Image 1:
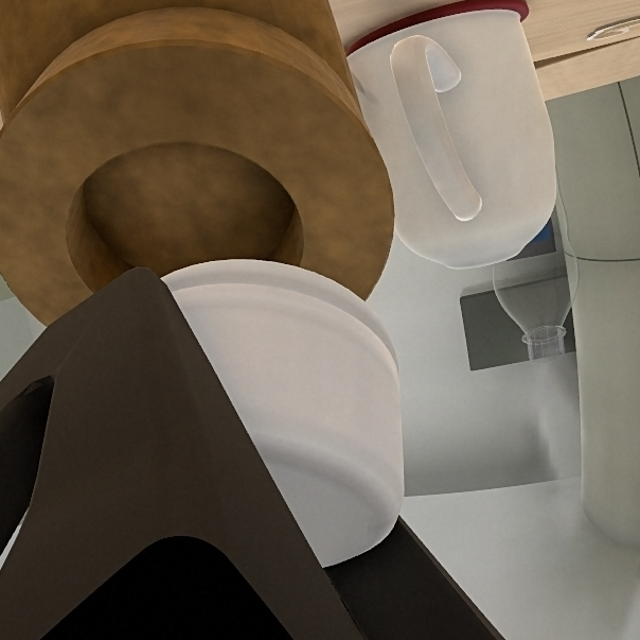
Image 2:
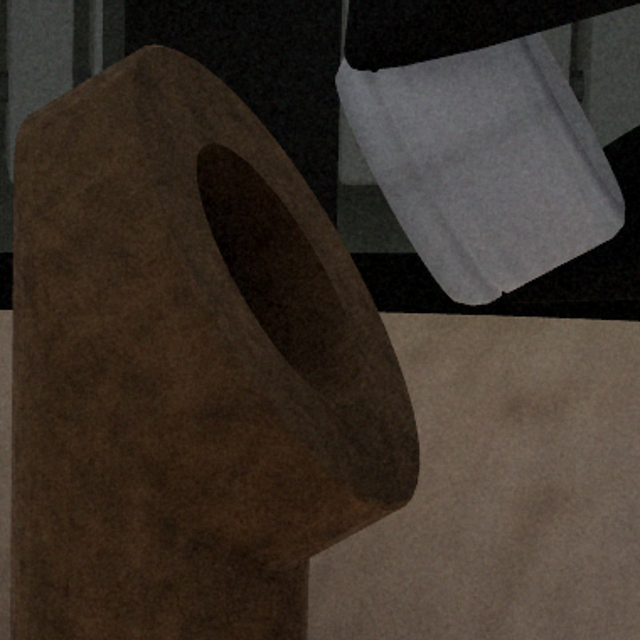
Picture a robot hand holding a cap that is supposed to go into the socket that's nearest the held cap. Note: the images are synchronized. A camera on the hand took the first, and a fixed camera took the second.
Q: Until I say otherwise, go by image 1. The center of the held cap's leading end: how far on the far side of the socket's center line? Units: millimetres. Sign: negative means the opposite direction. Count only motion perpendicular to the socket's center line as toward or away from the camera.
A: -0.4
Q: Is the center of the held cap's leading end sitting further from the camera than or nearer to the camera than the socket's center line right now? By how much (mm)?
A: nearer, 0.4 mm
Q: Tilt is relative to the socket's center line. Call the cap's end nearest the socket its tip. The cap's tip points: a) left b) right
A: b
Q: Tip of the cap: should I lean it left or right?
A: Left.
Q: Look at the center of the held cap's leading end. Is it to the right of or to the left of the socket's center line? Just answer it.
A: right
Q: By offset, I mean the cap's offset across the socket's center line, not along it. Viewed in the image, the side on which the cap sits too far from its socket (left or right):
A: Right
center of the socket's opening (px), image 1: (183, 248)
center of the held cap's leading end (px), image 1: (256, 354)
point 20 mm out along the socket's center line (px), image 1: (172, 354)
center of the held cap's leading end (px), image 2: (396, 189)
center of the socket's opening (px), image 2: (280, 273)
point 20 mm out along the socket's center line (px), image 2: (424, 191)
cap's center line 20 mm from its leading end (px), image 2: (552, 105)
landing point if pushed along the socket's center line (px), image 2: (251, 272)
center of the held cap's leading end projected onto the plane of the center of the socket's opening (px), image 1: (251, 248)
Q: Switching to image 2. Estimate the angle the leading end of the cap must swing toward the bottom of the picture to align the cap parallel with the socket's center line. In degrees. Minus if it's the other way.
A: 1
